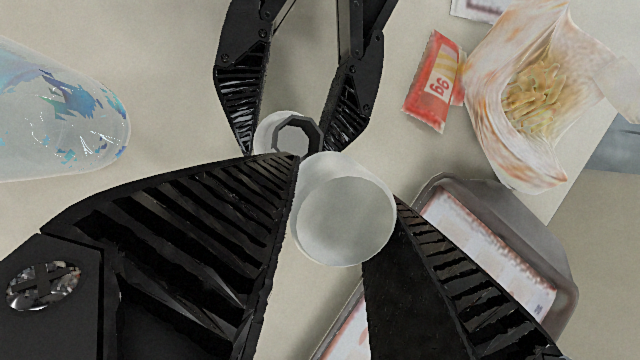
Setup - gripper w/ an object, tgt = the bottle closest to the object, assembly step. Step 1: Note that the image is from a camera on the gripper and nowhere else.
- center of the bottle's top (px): (299, 140)
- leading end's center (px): (328, 189)
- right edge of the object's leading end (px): (365, 189)
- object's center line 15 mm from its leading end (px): (336, 205)
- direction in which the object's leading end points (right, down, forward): [-0.13, -0.28, 0.95]
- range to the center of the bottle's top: 9.5 cm
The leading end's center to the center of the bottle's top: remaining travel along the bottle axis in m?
Can't tell exactly from nearly end-on: probably 0.015 to 0.026 m. A look from the side would settle it.
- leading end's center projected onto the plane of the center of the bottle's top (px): (316, 183)
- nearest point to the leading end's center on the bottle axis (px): (307, 137)
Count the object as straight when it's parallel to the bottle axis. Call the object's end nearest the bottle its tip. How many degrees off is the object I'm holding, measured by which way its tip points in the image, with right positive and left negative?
7°
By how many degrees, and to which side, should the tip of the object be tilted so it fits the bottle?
7° to the left
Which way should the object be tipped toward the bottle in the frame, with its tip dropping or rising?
dropping
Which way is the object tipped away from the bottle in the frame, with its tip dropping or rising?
rising
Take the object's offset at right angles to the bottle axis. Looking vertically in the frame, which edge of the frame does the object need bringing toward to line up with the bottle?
The top edge
